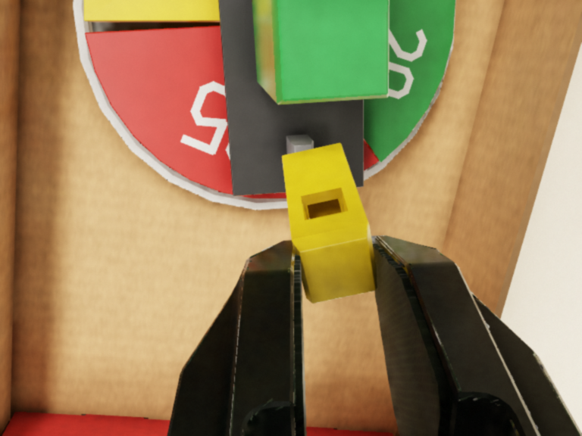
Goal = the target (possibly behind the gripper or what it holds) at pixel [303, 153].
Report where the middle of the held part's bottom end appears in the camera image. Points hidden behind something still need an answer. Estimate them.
(316, 175)

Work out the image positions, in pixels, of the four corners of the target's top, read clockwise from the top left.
(292, 144), (313, 142), (314, 163), (293, 164)

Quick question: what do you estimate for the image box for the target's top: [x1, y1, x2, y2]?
[292, 142, 314, 164]

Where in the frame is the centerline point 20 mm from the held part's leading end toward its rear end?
(326, 218)

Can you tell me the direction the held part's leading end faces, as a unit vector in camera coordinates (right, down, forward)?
[-0.06, -0.51, 0.86]

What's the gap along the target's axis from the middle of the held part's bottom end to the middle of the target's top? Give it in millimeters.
Can't tell exactly from nearly end-on: roughly 19 to 35 mm. A side view would settle it.

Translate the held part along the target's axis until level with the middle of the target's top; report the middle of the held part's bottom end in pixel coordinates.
(302, 155)

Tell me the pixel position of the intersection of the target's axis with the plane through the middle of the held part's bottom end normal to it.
(317, 173)

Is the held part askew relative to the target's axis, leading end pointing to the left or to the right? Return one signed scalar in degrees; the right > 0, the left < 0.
+3

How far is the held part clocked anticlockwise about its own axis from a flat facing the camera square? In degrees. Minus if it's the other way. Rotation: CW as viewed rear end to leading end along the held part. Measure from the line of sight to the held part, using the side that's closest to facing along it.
-1

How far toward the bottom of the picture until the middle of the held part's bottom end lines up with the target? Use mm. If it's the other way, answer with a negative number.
-0.5

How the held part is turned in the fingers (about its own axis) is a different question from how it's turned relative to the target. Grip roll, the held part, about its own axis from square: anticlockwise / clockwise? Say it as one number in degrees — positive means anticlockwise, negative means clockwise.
+10

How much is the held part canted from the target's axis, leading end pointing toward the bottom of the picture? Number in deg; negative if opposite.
-13

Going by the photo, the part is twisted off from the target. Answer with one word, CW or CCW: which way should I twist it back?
CW
